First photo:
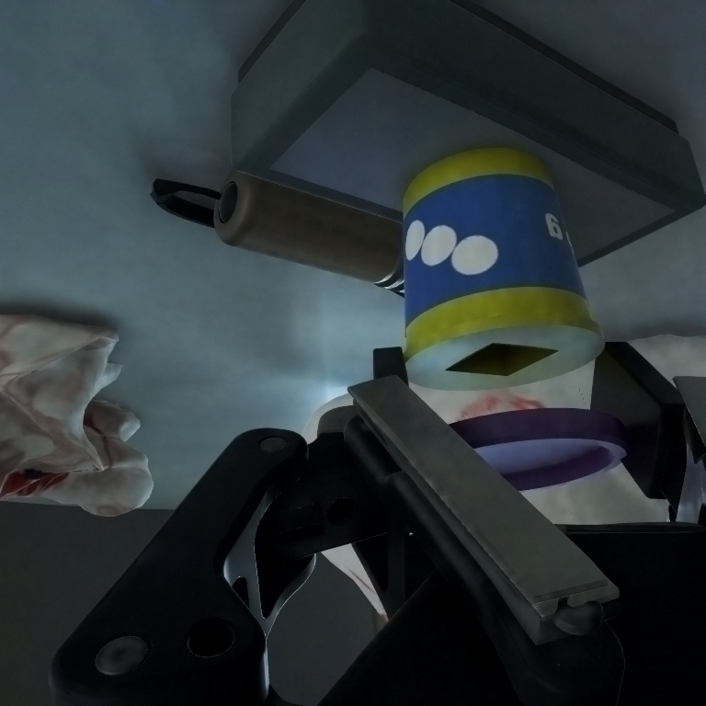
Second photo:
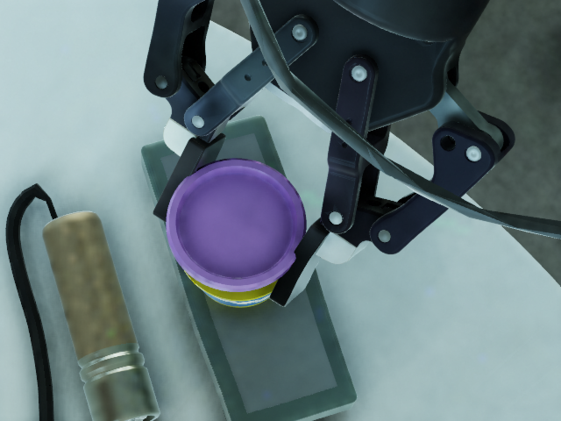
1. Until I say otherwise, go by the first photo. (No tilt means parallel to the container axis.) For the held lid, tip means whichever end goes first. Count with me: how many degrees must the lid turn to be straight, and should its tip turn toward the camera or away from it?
5 degrees, toward the camera.
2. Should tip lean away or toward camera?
toward
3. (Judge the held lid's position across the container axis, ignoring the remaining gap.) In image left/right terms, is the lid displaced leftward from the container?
Yes
